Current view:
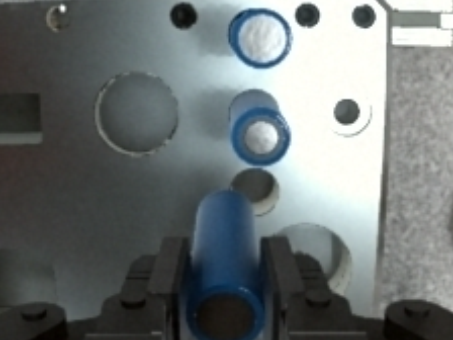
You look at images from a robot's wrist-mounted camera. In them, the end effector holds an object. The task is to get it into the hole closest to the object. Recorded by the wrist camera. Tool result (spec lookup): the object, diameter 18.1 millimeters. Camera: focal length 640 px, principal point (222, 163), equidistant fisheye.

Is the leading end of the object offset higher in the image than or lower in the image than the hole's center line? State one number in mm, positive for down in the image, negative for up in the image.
-3.4
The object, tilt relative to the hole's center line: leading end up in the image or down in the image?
Up
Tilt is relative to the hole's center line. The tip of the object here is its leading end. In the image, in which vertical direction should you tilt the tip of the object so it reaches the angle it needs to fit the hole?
Down
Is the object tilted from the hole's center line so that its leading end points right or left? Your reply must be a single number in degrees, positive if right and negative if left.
0
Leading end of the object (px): (225, 215)
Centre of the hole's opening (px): (254, 192)
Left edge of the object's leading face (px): (197, 215)
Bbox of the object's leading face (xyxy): [197, 188, 254, 241]
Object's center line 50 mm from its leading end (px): (225, 290)
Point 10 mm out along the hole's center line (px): (255, 199)
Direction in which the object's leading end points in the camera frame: [0.01, -0.29, 0.96]
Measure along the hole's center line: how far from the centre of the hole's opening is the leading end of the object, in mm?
Can't tell exactly at this size: about 37 to 63 mm. A closer look would help.
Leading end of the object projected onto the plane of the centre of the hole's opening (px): (225, 183)
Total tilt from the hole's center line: 4°
